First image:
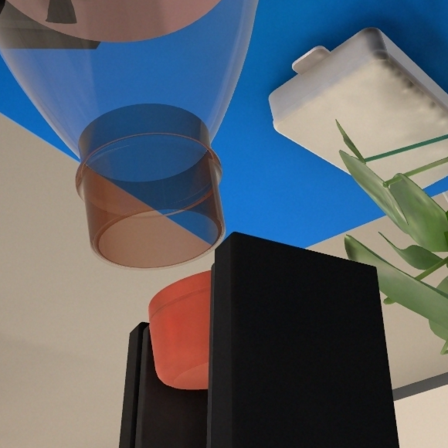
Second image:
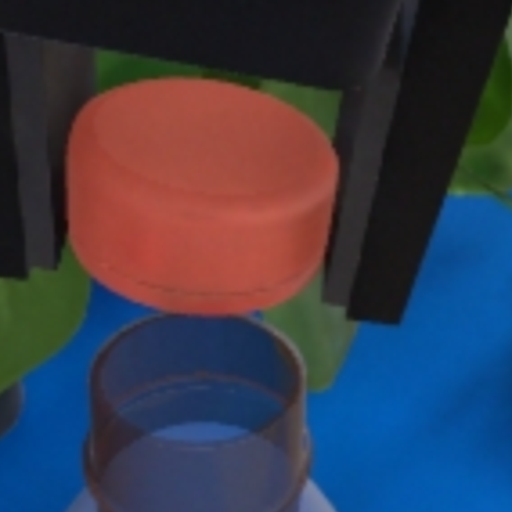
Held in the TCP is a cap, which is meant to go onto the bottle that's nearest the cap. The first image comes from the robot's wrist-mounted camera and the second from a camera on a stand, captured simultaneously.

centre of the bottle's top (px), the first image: [159, 240]
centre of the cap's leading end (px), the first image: [226, 293]
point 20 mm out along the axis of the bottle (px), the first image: [173, 339]
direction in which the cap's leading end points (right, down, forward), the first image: [-0.22, -0.91, 0.36]
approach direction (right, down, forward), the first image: [-0.21, -0.88, 0.43]
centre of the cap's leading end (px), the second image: [200, 241]
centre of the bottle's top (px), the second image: [200, 374]
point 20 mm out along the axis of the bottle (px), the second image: [200, 242]
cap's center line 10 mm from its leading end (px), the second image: [206, 171]
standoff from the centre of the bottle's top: 11.3 mm
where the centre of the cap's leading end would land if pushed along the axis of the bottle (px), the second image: [200, 311]
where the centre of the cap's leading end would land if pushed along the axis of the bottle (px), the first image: [216, 242]
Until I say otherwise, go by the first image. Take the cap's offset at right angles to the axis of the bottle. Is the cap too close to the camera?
No.
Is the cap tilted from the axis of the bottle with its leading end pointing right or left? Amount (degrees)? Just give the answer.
left, 1°
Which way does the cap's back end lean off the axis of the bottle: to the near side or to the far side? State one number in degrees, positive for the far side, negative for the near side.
4
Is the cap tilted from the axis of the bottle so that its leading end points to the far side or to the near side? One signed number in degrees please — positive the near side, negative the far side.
4
